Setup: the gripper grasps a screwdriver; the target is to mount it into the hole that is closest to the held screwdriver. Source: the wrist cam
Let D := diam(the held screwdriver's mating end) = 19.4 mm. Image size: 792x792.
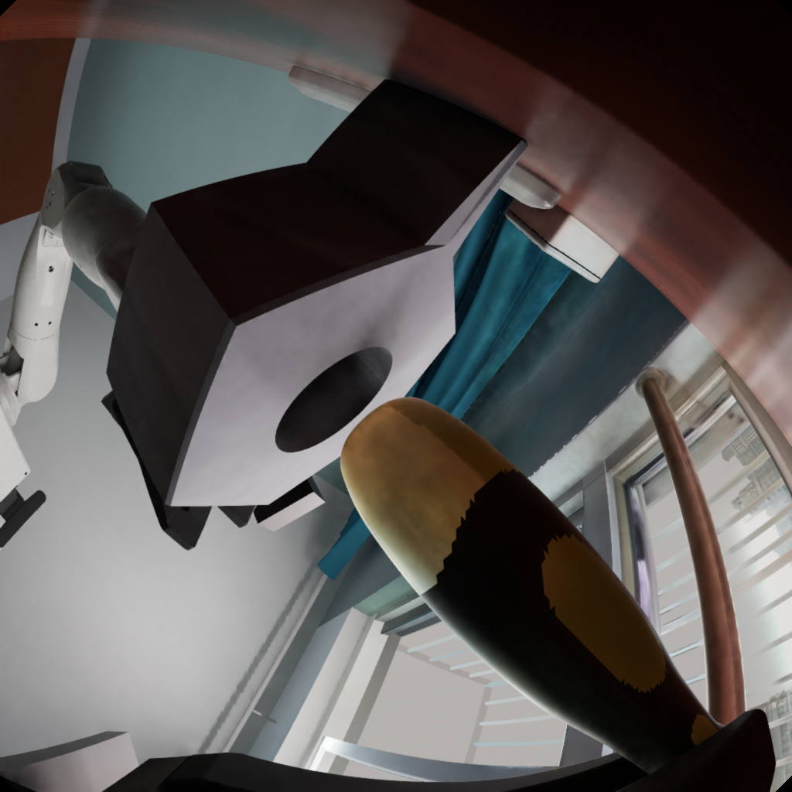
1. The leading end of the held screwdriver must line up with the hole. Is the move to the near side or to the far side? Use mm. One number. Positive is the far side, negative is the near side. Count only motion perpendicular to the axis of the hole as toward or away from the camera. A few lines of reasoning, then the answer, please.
Leading end at [371, 423], hole at [336, 403]
Gap along the axis ≈ 4.4 mm
Pushed straight in, it lands at [352, 402]
Its miss has a component of 9.4 px to the far side
Scale that way ≈ 2.51 px/mm
Offset = 9.4 / 2.51 = 3.7 mm
Answer: -3.7
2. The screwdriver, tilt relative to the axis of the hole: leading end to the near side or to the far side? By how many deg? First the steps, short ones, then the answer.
If it were straight, the screwdriver would be seen about 74° from end-on
It's seen about 68° from end-on
Its rear end leans 74 - 68 = 6° to the near side, so its leading end points to the far side
Answer: far side, 6°
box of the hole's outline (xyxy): [275, 347, 392, 452]
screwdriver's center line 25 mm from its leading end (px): [493, 557]
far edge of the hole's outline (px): [352, 419]
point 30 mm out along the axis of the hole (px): [489, 570]
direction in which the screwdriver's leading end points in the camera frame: [-0.64, -0.67, 0.38]
